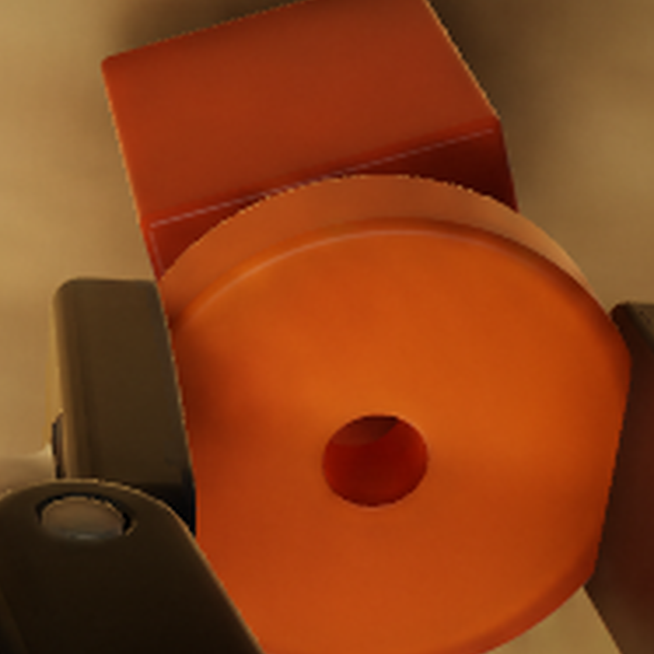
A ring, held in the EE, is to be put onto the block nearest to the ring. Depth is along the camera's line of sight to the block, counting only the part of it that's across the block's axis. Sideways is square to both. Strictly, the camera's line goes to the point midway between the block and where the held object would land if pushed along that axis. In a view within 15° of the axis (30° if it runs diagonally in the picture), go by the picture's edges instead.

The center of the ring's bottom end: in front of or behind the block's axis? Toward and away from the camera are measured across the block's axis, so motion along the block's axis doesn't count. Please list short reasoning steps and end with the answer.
Leading end at (359, 402), block at (362, 350)
Gap along the axis ≈ 9.3 mm
Pushed straight on, it lands at (335, 340)
Its miss has a component of 18.7 px toward the viewer
Scale that way ≈ 10.71 px/mm
Offset = 18.7 / 10.71 = 1.7 mm
So: in front
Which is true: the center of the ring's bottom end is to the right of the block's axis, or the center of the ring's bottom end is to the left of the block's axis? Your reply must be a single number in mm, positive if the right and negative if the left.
-1.7
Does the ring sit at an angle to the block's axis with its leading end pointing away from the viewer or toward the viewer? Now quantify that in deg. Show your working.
If it were straight, the ring would be seen about 34° from end-on
It's seen about 27° from end-on
Its rear end leans 34 - 27 = 7° toward the viewer, so its leading end points away from the viewer
So: 7° away
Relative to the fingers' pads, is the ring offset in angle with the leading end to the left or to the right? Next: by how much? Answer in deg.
0°
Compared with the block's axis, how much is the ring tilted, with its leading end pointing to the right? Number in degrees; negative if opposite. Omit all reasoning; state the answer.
+1
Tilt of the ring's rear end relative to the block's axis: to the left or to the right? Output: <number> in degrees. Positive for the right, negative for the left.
-1
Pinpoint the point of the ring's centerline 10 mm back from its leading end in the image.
(381, 463)
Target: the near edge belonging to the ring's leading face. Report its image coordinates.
(273, 190)
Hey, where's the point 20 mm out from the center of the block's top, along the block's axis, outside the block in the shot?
(421, 490)
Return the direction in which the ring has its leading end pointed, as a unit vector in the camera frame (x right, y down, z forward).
[0.07, -0.41, 0.91]
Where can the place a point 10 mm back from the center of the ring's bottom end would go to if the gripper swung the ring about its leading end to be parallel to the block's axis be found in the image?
(388, 475)
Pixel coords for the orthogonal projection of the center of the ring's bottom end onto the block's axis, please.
(388, 412)
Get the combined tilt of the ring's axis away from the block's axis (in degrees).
7
